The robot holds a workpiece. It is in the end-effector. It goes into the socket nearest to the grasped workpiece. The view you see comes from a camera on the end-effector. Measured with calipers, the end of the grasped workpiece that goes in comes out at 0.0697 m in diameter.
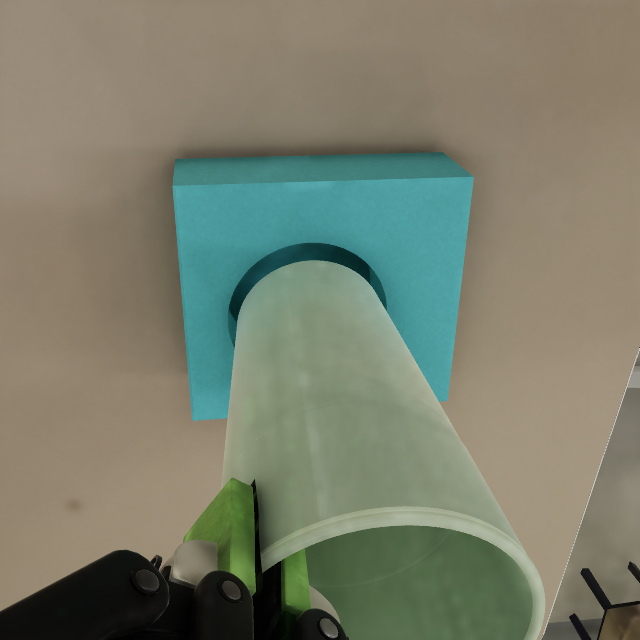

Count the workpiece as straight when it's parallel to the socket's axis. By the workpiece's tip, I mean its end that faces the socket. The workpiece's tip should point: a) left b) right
a
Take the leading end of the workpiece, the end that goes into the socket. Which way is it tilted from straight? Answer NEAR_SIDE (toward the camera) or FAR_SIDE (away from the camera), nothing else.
NEAR_SIDE
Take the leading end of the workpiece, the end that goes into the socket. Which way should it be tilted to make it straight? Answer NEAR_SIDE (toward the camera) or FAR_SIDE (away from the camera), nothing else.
FAR_SIDE
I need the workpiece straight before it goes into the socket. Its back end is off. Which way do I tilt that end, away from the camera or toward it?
Toward the camera.
